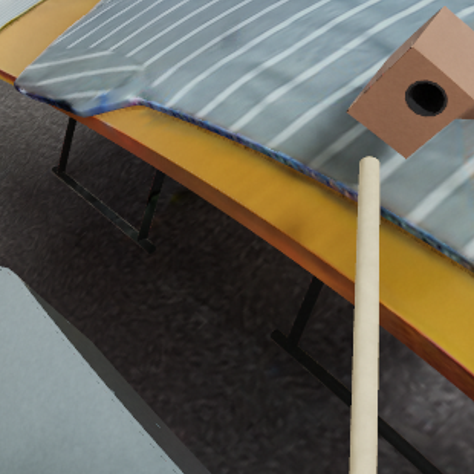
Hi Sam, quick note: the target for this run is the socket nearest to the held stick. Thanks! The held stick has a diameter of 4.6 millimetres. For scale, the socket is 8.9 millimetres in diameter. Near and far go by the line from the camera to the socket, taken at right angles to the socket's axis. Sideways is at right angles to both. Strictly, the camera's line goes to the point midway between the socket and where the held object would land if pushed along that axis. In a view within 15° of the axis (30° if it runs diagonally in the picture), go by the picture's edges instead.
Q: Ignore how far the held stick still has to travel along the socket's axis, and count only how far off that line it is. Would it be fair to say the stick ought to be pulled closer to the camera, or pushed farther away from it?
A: pulled
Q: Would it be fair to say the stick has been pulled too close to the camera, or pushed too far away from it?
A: pushed
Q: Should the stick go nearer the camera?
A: Yes
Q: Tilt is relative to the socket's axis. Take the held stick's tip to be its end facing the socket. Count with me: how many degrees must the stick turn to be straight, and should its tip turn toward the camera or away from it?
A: 6 degrees, away from the camera.
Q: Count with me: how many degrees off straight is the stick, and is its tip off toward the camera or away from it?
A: 6 degrees, toward the camera.
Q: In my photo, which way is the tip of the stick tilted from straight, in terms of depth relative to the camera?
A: Toward the camera
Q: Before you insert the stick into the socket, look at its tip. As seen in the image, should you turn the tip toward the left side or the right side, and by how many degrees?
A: The right side, 17 degrees
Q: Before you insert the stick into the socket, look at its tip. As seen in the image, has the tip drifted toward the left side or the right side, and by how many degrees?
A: The left side, 17 degrees
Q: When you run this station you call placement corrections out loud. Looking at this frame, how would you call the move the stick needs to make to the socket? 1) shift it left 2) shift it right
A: 2
